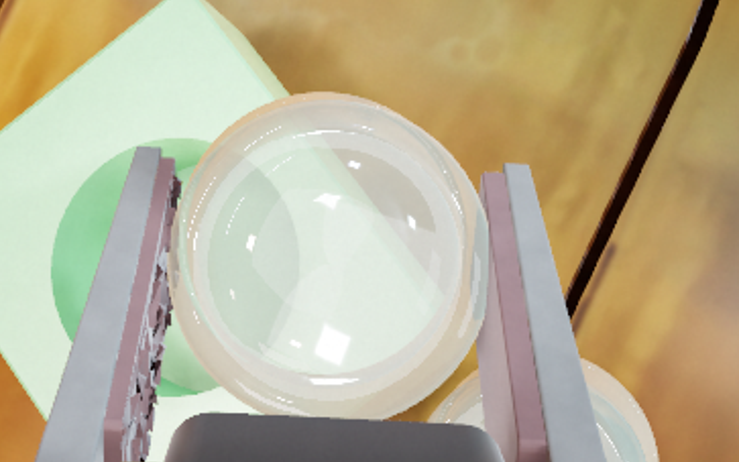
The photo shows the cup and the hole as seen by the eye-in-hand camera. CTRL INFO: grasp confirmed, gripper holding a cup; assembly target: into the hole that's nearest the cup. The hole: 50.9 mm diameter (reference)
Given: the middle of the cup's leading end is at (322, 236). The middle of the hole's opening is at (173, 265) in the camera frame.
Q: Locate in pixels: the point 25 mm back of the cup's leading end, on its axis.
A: (324, 245)
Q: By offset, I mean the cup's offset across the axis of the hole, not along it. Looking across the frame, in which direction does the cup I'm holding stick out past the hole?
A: To the right.
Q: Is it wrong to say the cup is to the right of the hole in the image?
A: No
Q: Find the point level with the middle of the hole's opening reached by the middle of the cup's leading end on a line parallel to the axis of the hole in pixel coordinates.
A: (356, 251)
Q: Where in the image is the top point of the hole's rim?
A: (175, 137)
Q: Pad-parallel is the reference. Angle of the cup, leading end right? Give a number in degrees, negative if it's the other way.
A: -1
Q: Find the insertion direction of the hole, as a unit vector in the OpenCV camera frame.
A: [0.19, 0.19, 0.96]
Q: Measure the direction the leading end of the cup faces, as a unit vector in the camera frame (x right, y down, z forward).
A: [-0.01, 0.06, 1.00]
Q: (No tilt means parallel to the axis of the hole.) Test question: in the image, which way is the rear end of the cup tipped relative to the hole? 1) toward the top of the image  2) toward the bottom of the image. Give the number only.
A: 2
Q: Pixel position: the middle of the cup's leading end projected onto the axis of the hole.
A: (115, 252)
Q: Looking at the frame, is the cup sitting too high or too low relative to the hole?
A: Too high
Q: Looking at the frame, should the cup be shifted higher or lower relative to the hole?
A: Lower
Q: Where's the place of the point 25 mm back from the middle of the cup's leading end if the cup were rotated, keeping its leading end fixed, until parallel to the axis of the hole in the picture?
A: (292, 223)
